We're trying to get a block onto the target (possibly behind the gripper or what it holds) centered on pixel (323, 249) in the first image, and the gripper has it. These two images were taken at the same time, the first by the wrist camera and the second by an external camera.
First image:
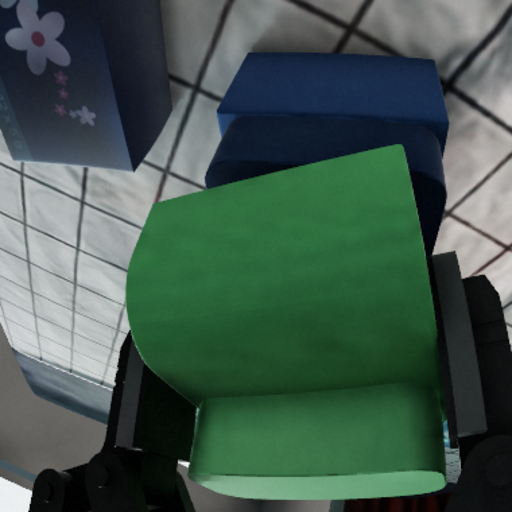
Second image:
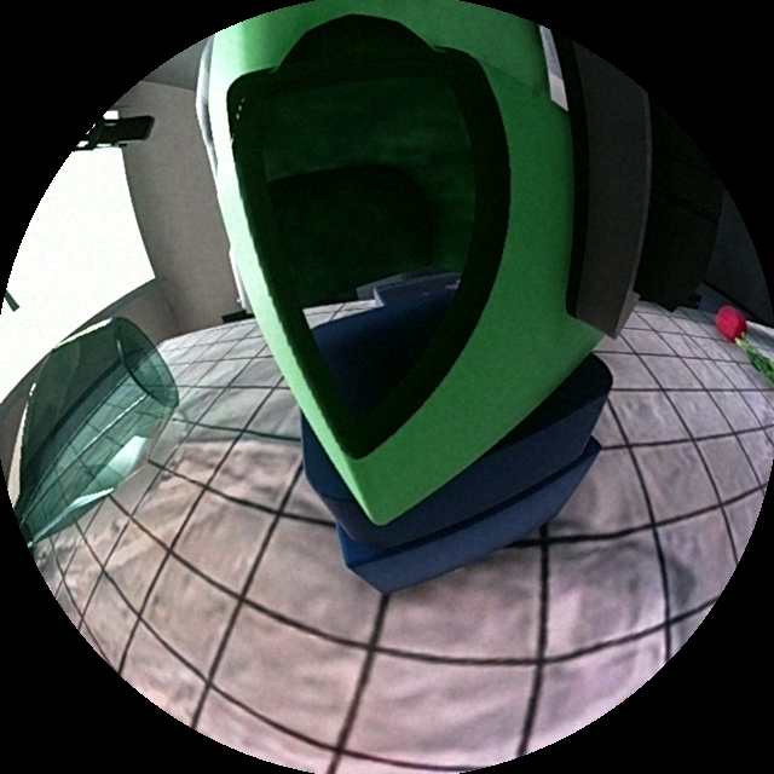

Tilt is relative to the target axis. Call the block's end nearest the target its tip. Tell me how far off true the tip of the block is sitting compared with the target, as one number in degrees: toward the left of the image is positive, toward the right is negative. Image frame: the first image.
4.9°
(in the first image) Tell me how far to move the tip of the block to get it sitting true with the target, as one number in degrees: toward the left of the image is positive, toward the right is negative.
-4.9°
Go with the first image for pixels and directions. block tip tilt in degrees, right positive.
-4.9
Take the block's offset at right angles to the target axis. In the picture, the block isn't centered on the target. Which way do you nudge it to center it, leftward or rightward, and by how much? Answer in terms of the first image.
Rightward, 3.7 mm
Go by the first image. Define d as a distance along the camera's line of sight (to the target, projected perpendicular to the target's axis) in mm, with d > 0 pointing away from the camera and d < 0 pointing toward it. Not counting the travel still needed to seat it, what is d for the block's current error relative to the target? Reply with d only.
0.9
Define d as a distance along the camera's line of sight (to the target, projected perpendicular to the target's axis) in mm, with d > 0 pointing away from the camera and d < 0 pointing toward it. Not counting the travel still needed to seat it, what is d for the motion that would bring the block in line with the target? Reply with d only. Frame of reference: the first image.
-0.9
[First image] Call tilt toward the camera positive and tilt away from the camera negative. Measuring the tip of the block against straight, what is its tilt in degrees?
-2.8°
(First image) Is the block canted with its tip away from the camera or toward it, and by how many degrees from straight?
Tip away from the camera, 2.8°
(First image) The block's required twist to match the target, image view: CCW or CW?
CW
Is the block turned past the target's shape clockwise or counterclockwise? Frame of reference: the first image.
counterclockwise
